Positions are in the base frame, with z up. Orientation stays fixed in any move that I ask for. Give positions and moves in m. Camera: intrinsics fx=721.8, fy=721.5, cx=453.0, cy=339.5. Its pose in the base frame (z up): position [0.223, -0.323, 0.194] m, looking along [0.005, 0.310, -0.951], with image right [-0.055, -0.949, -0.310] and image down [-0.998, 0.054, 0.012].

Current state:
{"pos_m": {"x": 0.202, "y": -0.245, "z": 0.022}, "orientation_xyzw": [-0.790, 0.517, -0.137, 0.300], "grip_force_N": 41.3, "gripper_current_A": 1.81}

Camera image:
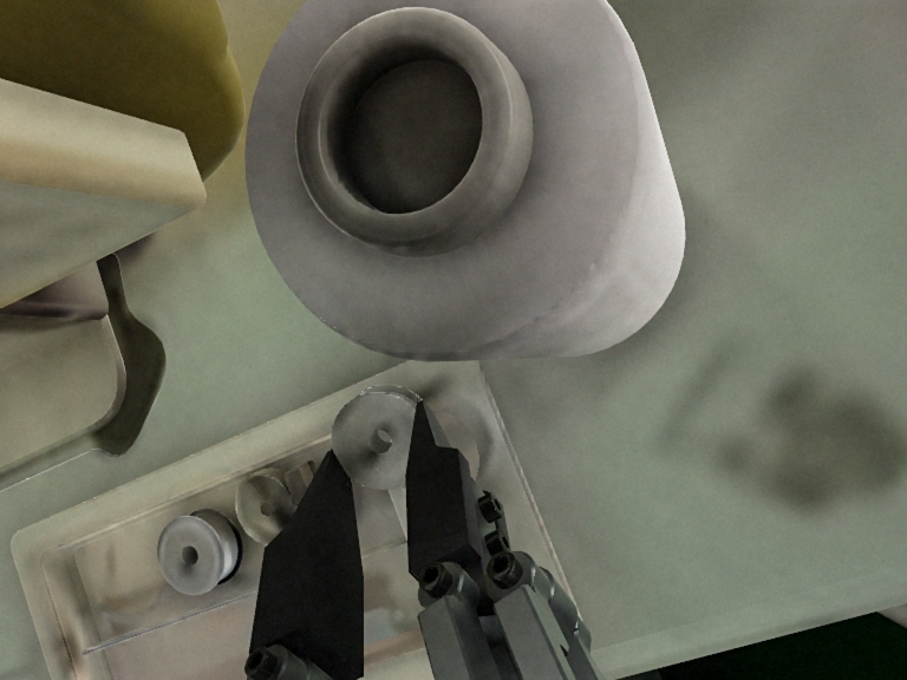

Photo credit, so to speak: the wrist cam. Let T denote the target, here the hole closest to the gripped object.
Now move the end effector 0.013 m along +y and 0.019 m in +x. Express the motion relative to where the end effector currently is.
{"x": 0.019, "y": 0.013, "z": 0.000}
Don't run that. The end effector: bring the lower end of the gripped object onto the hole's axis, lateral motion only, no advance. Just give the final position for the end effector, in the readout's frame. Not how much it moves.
{"x": 0.192, "y": -0.252, "z": 0.022}
